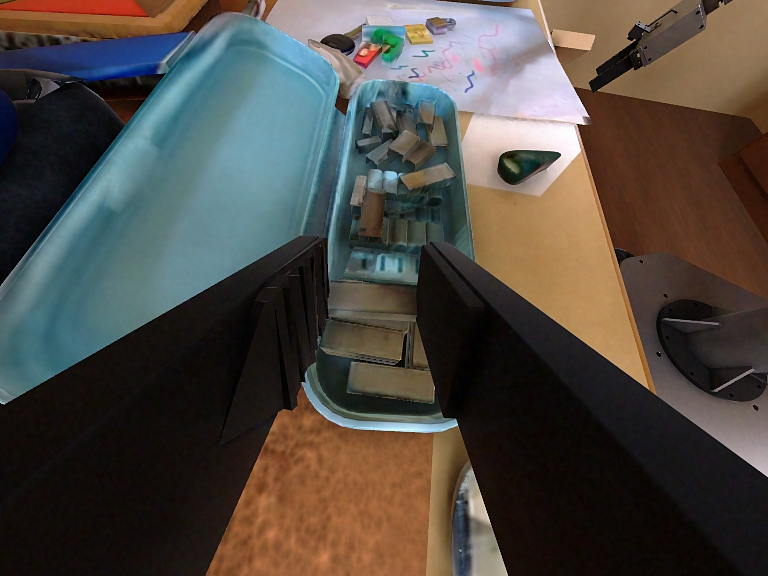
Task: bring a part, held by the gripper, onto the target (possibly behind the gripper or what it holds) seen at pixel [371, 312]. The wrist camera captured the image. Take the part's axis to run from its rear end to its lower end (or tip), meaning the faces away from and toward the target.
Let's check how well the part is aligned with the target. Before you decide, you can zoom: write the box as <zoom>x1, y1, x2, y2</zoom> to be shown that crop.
<zoom>280, 240, 430, 390</zoom>
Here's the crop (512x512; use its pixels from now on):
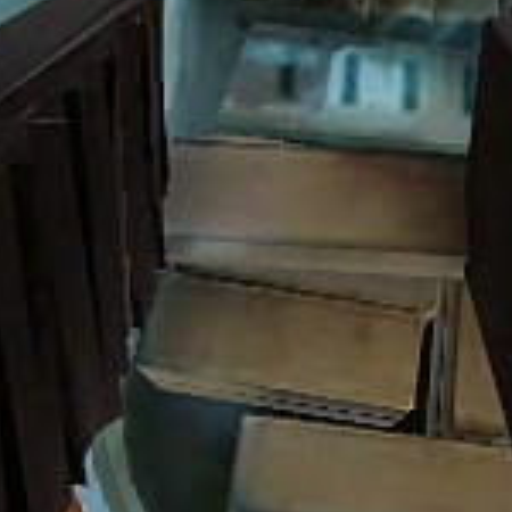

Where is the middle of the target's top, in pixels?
[312, 246]

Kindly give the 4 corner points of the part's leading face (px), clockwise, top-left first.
[180, 165], [460, 183], [463, 278], [164, 260]

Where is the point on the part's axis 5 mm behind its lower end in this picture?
[318, 201]

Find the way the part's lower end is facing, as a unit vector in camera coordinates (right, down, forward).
[-0.06, 0.48, 0.87]

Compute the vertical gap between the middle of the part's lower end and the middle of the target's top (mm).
8.6

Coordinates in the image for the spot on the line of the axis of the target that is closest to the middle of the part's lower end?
[314, 223]

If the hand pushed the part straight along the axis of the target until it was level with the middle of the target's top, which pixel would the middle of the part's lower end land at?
[315, 243]

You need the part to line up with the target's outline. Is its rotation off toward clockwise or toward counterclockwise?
It's off toward counterclockwise.

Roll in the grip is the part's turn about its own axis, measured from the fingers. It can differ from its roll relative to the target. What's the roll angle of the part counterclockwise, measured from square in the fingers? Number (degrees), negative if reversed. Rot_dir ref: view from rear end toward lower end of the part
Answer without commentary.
-1.6

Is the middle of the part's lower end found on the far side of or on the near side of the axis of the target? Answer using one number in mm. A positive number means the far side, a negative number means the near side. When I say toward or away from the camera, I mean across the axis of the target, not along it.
0.4

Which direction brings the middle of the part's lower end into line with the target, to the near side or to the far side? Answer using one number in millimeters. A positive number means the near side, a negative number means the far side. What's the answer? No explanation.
0.4
